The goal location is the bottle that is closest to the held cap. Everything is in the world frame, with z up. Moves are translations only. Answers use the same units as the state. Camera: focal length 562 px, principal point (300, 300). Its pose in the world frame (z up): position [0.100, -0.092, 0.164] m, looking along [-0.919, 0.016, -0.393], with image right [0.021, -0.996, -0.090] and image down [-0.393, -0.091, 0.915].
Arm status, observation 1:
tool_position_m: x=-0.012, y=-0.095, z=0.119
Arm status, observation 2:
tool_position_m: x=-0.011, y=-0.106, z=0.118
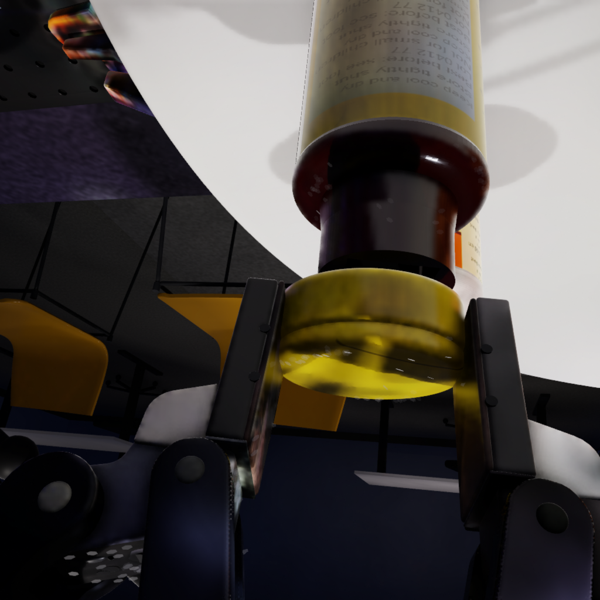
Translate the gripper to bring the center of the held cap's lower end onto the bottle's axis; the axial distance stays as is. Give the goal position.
x=-0.019, y=-0.110, z=0.118
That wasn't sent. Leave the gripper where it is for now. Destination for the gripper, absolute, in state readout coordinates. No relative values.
x=-0.011, y=-0.106, z=0.118
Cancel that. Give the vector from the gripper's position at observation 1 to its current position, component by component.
x=0.001, y=-0.011, z=-0.001
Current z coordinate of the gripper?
0.118 m
